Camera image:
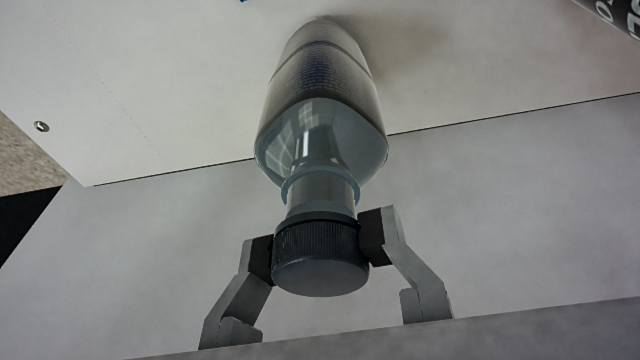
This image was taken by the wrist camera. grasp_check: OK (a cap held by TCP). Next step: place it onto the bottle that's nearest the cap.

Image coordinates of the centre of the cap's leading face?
(320, 237)
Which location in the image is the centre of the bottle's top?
(320, 223)
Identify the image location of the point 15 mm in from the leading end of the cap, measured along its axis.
(320, 270)
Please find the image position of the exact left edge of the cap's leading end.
(274, 237)
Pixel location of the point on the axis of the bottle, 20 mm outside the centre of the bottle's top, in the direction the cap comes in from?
(320, 262)
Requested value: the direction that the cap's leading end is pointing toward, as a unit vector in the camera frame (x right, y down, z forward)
[0.00, -0.77, 0.64]
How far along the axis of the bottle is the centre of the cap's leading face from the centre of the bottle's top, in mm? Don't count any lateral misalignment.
11 mm
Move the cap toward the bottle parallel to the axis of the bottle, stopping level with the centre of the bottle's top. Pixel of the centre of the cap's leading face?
(320, 216)
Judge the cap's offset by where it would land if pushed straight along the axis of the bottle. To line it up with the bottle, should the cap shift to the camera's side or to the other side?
the other side
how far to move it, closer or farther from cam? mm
farther, 5 mm
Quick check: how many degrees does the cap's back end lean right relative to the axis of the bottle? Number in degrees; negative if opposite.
0
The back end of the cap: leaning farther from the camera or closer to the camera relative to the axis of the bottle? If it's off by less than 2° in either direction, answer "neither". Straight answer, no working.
Farther
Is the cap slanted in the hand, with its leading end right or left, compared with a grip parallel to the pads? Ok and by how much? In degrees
0°
